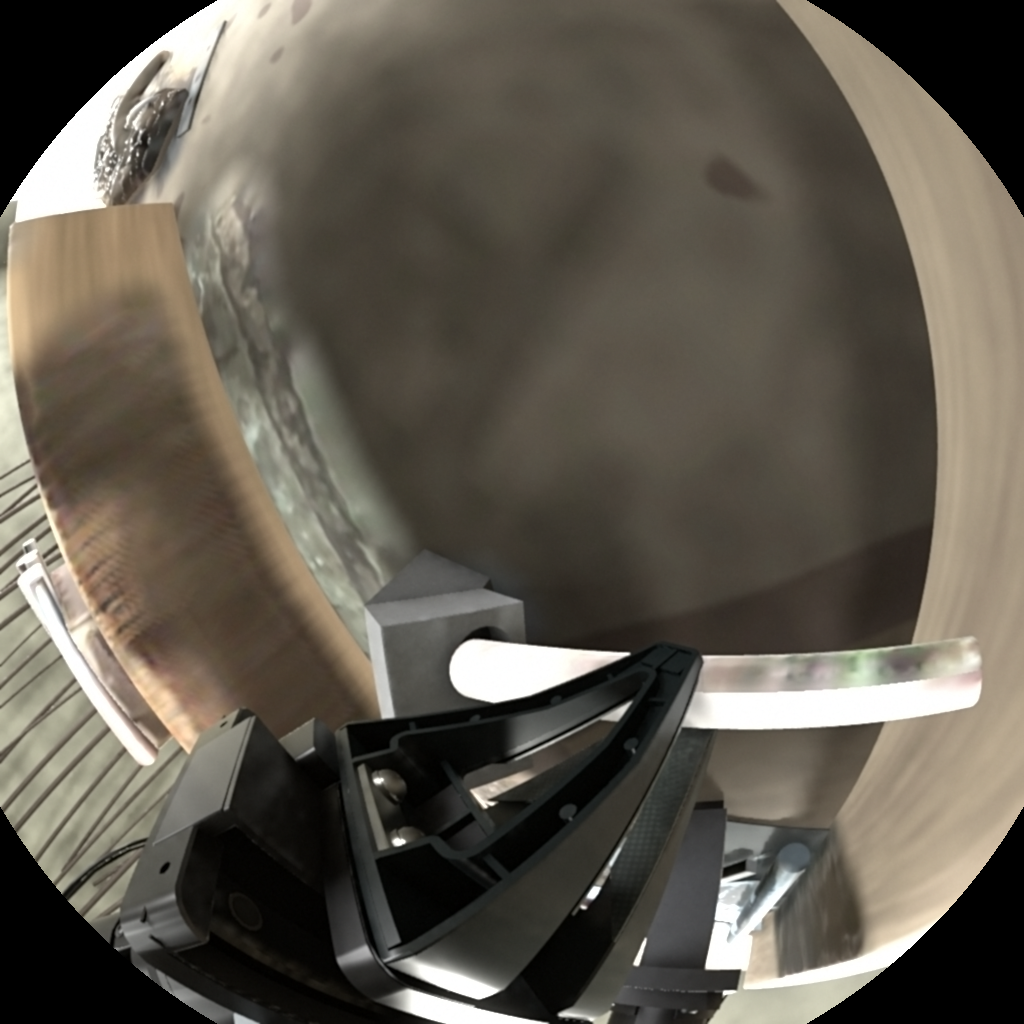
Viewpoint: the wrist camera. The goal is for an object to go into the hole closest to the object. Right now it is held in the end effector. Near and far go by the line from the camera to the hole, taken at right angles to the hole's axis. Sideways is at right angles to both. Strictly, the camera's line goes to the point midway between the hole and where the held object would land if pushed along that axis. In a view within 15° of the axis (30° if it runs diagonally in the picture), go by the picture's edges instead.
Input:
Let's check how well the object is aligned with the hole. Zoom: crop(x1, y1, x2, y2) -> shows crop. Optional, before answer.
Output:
crop(410, 570, 660, 820)
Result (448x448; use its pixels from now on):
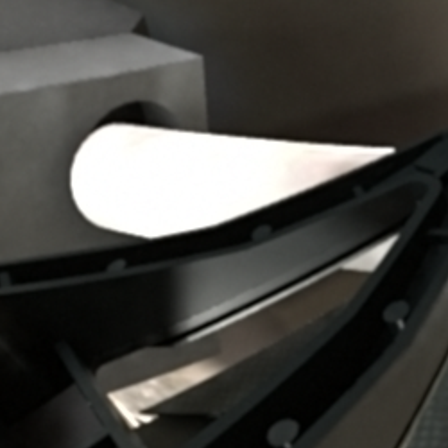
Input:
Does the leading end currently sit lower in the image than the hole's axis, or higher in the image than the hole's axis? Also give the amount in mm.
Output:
6.6 mm lower
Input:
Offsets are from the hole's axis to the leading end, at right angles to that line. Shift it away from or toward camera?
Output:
Away
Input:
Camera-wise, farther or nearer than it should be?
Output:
Nearer
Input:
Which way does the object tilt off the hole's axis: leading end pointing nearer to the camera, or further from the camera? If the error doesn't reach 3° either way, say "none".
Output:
none
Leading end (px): (115, 176)
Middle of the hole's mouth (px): (136, 155)
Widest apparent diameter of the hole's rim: 114 px
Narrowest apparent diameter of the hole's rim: 98 px
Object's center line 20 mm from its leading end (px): (171, 185)
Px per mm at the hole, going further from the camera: 3.7
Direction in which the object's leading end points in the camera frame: [-0.63, 0.21, 0.75]
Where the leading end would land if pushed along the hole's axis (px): (110, 172)
